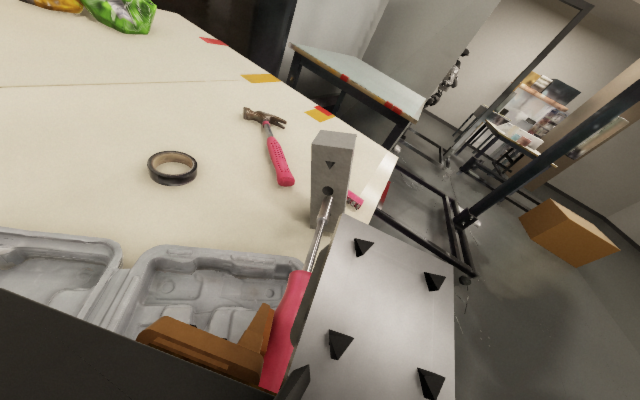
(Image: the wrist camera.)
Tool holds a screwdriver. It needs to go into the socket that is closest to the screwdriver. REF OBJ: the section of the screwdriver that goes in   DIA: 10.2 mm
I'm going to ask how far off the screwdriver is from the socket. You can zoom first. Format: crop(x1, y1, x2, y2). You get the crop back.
crop(290, 150, 390, 250)
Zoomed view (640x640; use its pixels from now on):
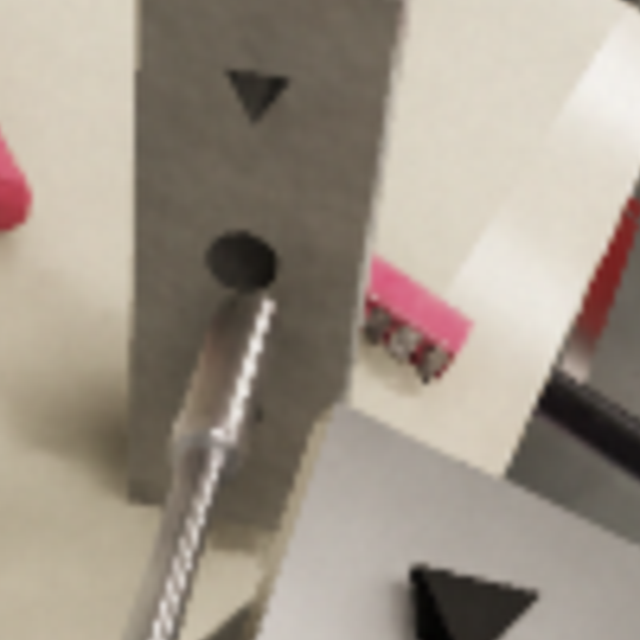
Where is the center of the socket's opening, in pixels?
(242, 263)
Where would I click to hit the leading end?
(248, 319)
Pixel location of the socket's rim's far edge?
(233, 290)
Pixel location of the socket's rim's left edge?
(207, 251)
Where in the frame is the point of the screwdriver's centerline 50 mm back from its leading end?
(176, 551)
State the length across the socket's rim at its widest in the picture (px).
73 px
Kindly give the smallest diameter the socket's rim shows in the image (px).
59 px
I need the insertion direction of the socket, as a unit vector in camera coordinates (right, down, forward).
[0.22, -0.59, 0.77]
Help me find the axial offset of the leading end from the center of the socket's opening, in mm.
8.7 mm
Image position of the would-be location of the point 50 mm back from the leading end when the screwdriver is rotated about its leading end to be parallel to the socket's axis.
(169, 564)
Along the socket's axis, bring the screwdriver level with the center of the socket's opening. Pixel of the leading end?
(258, 286)
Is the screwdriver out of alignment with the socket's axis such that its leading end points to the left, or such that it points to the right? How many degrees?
0°
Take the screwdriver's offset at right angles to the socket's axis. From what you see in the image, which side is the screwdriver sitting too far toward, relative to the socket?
The right
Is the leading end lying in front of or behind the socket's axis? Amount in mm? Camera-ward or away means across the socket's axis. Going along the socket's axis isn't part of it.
Behind, 3.3 mm
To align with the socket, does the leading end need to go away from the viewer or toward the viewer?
Toward
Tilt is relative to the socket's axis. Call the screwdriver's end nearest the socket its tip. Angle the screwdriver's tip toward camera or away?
toward
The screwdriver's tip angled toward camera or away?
away
